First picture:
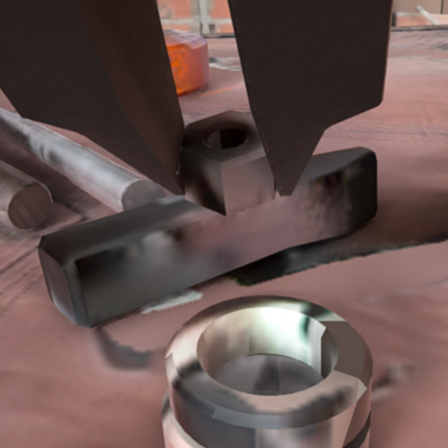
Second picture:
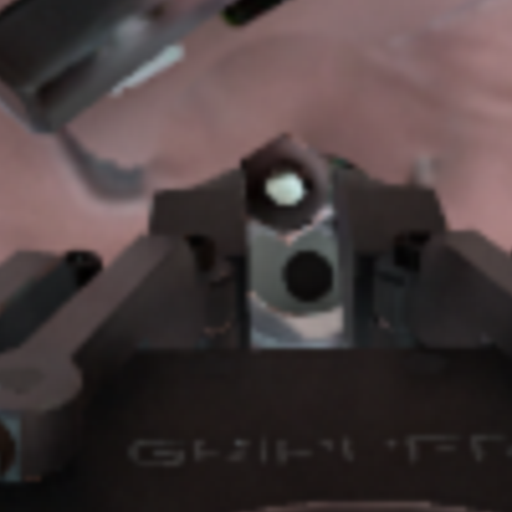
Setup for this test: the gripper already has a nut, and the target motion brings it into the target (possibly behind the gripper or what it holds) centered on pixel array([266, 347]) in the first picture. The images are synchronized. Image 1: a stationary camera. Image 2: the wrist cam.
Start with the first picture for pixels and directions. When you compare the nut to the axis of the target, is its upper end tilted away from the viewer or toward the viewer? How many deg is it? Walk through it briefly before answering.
If it were straight, the nut would be seen about 67° from end-on
It's seen about 52° from end-on
Its upper end leans 67 - 52 = 15° toward the viewer, so its leading end points away from the viewer
Answer: Toward, 15°
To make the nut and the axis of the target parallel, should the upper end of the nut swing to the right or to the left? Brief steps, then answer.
Leading end at (232, 187)
10 mm back along its center line: (226, 134)
If it were straight, that would be at (229, 126)
The difference has a component of 2.9 px to the left
At about 6.67 px/mm, that's 2.9 / 6.67 = 0.4 mm
Its upper end leans asin(0.4 / 10) = 2° that way, so its leading end points to the right
Answer: Right
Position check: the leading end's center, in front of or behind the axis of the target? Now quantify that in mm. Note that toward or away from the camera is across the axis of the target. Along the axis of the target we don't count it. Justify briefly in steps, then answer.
The first picture: leading end at (232, 187), target at (266, 347)
The second picture: leading end at (284, 192), target at (301, 245)
Let g be the gap along the axis, d the offset away from the first picture's camera, and s the offset to the right in the first picture
s ≈ -4.5 mm
In the first picture it looks 24.8 mm out along the axis: 0.79 g + 0.61 d + 0.02 s = 24.8
In the second picture it looks 7.8 mm out along the axis: 0.34 g + 0.91 d + 0.24 s = 7.8
Solving: g = 33.7 mm, d = -2.8 mm
Answer: In front, 2.8 mm
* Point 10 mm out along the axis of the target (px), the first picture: (264, 302)
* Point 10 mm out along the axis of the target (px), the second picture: (303, 224)
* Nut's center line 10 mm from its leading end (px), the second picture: (286, 184)
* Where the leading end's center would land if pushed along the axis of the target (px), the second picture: (279, 265)
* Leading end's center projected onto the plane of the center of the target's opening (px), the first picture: (242, 358)
